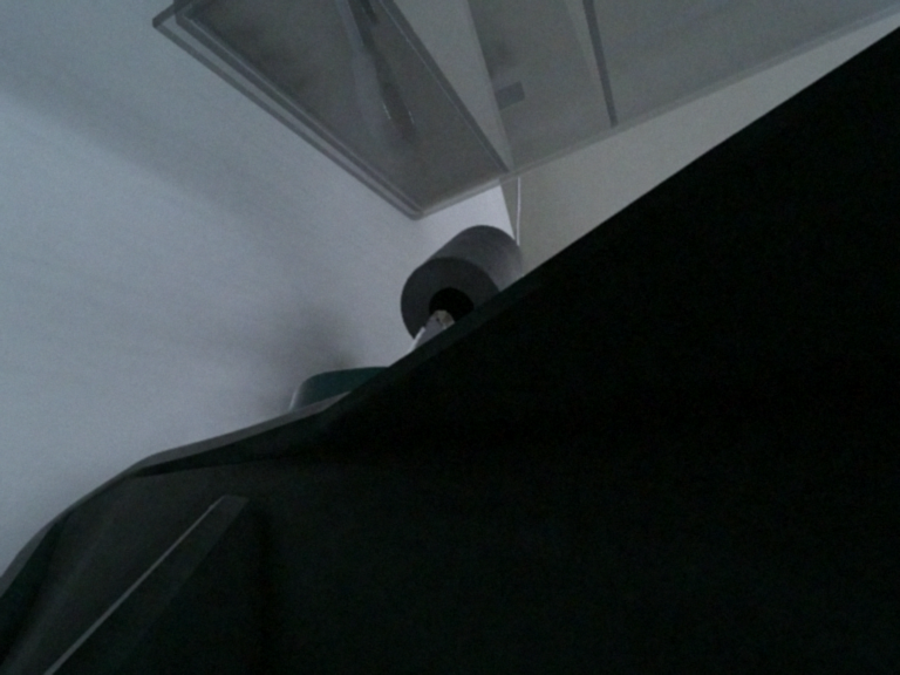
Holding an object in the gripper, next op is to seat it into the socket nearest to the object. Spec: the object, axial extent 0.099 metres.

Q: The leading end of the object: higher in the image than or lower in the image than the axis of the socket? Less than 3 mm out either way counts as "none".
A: none
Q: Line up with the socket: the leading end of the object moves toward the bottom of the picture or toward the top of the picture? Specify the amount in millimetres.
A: 0.3 mm down
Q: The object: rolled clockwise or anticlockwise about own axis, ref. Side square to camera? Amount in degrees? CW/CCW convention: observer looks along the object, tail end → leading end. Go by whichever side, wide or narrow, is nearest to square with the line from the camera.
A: 4° clockwise
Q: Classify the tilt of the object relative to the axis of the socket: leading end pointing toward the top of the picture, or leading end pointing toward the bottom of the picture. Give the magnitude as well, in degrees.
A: 9° up
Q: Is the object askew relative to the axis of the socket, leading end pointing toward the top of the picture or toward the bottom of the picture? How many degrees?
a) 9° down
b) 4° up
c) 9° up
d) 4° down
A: c
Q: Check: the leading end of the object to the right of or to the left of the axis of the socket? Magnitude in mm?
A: 0.3 mm left
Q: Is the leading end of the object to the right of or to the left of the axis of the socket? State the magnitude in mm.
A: 0.3 mm left
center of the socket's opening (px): (451, 310)
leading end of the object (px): (445, 315)
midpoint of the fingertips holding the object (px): (278, 553)
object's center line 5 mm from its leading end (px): (439, 325)
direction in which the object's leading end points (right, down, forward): [0.24, -0.50, 0.83]
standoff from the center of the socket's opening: 4.3 mm
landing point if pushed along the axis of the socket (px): (449, 309)
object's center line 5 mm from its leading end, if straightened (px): (439, 322)
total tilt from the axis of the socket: 9°
